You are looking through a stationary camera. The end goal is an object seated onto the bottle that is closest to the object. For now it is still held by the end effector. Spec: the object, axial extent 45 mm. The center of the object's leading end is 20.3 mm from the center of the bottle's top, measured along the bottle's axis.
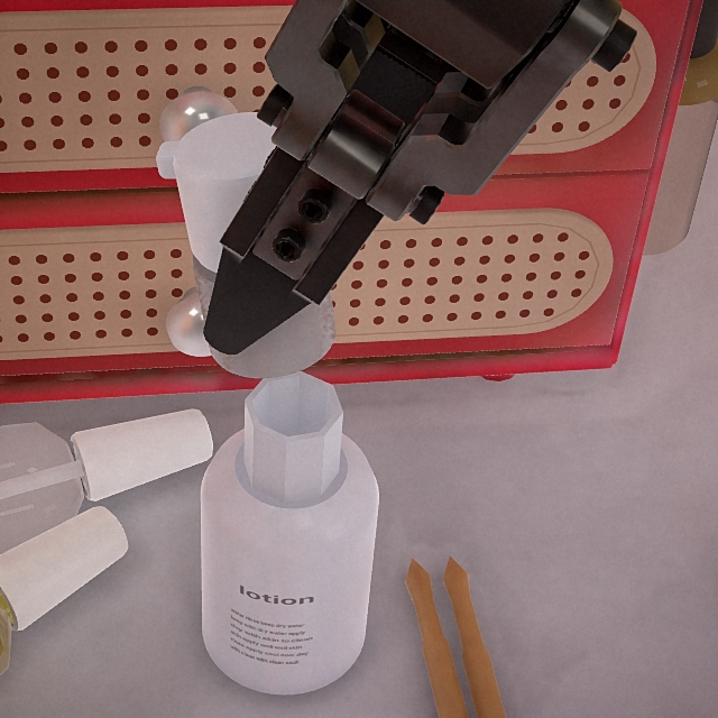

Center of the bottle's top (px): (294, 405)

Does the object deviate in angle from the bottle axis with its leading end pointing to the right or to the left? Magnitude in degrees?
10 degrees right

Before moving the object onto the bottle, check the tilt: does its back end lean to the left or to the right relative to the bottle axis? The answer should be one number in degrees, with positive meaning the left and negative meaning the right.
10
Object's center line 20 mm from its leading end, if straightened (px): (275, 263)

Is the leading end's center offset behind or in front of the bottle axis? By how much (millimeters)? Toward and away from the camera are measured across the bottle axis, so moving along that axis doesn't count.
2 mm in front

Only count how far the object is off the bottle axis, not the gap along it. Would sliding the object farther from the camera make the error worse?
No
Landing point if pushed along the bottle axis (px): (271, 411)
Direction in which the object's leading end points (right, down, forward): [0.11, 0.78, 0.62]
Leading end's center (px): (273, 340)

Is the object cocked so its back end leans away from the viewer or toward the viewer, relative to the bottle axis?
Away

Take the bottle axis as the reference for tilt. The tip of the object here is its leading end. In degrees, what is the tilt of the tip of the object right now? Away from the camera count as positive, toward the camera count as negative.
-6°
